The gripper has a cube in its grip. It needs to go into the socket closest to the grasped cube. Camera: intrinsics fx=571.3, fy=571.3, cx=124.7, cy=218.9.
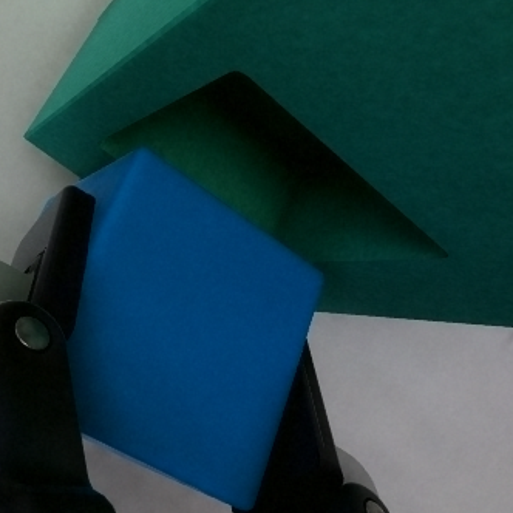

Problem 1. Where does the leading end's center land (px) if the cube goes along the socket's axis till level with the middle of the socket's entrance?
(184, 211)

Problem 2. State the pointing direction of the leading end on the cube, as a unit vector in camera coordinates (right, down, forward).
[0.40, -0.84, 0.37]

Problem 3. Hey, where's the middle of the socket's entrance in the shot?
(250, 193)

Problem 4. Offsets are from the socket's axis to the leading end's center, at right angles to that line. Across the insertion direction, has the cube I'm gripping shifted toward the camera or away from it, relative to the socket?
It has shifted away from the camera.

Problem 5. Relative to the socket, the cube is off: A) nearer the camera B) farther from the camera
B

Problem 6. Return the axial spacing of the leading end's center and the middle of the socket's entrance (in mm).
5.2 mm

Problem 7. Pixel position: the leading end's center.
(174, 230)

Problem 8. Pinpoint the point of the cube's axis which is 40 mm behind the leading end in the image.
(104, 393)

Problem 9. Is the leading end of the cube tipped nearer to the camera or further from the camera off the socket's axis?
further

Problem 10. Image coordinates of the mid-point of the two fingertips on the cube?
(165, 277)

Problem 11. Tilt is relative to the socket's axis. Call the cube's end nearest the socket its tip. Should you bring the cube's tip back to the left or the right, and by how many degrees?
The right, 3.7°

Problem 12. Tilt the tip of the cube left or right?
Right

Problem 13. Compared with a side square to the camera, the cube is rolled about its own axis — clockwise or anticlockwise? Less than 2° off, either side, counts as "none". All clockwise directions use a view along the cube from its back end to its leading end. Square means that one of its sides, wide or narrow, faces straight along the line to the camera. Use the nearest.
clockwise

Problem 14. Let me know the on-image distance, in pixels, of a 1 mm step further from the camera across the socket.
2.3

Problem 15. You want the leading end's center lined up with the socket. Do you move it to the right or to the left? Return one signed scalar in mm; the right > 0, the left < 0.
10.7

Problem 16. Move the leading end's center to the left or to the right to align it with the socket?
right

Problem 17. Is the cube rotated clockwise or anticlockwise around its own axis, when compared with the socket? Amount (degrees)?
anticlockwise, 0.7°

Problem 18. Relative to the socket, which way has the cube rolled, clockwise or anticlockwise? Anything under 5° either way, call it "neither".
neither
